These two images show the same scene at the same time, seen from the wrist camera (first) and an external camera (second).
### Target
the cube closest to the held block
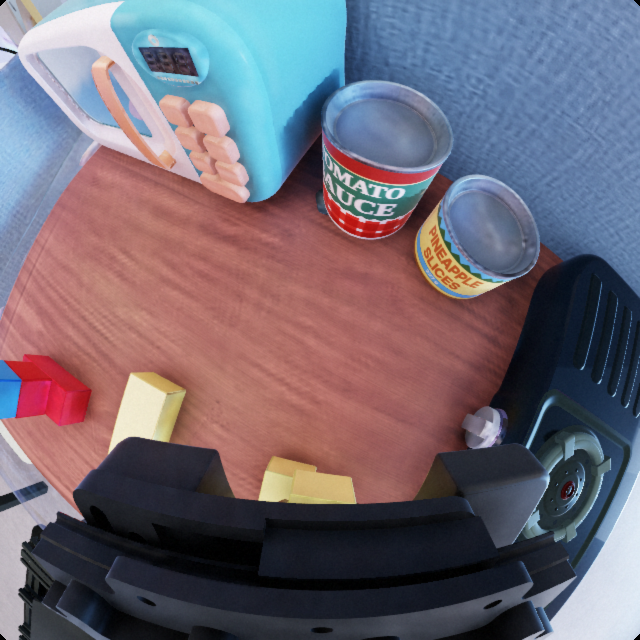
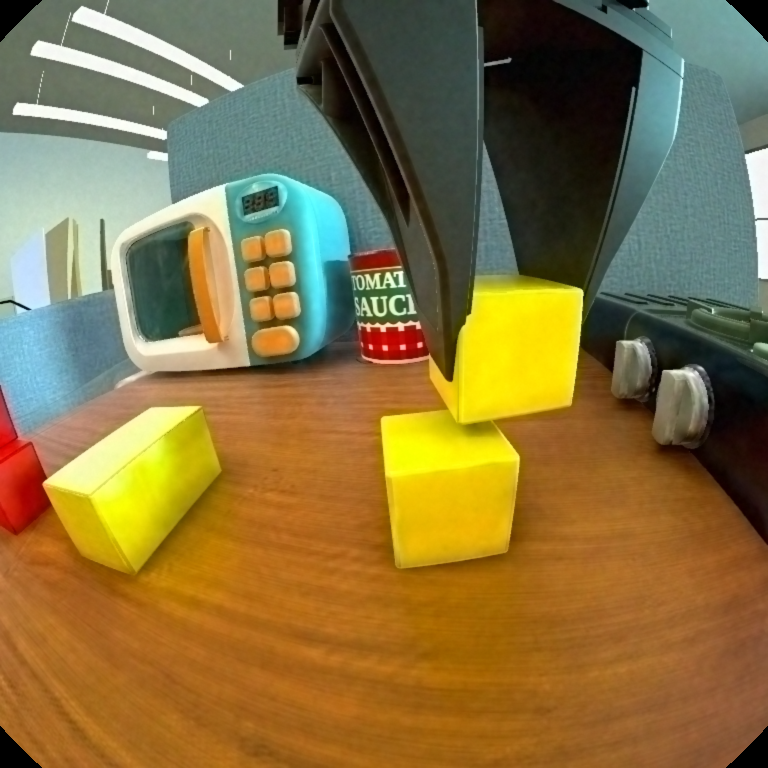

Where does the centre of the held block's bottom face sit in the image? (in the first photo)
[318, 495]
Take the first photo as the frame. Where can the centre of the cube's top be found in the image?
[284, 499]
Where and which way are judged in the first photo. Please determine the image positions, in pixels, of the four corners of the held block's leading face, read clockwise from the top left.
[293, 468], [351, 476], [341, 519], [286, 512]
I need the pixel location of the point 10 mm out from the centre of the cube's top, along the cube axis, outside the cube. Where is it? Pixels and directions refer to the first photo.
[283, 506]
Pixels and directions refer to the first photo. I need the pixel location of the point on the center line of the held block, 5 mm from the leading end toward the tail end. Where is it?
[318, 499]
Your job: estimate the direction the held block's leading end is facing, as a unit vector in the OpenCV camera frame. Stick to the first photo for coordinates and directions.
[0.00, 0.06, 1.00]
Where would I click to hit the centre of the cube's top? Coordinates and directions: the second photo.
[442, 433]
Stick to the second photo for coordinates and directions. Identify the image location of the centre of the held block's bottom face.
[496, 392]
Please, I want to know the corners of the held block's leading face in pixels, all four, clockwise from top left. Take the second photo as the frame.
[427, 378], [521, 367], [572, 407], [458, 427]
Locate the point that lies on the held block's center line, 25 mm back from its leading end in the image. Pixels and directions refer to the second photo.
[498, 298]
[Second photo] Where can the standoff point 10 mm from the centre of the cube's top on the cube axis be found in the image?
[440, 394]
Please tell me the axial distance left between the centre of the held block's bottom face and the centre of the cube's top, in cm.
0.53 cm
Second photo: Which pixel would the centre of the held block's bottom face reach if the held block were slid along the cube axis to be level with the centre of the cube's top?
[495, 410]
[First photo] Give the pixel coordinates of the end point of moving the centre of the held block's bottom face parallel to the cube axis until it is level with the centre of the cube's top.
[318, 491]
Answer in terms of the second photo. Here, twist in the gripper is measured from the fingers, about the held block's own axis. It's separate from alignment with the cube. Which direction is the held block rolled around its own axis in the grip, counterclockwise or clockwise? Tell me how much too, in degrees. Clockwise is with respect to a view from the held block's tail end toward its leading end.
Clockwise, 8°
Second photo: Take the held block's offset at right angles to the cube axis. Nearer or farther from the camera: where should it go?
nearer
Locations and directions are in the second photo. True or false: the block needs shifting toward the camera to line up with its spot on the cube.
True
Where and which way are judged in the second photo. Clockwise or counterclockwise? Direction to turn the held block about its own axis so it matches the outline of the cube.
Clockwise
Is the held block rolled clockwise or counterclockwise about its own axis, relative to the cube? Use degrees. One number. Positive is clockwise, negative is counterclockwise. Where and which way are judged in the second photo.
-4
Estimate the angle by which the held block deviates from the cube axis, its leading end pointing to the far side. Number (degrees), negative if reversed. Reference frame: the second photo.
4
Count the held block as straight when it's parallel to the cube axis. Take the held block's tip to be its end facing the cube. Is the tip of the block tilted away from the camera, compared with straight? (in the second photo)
Yes
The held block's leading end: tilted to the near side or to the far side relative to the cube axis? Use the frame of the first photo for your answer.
Near side
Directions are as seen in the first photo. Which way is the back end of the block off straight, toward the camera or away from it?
Away from the camera, by 5°.
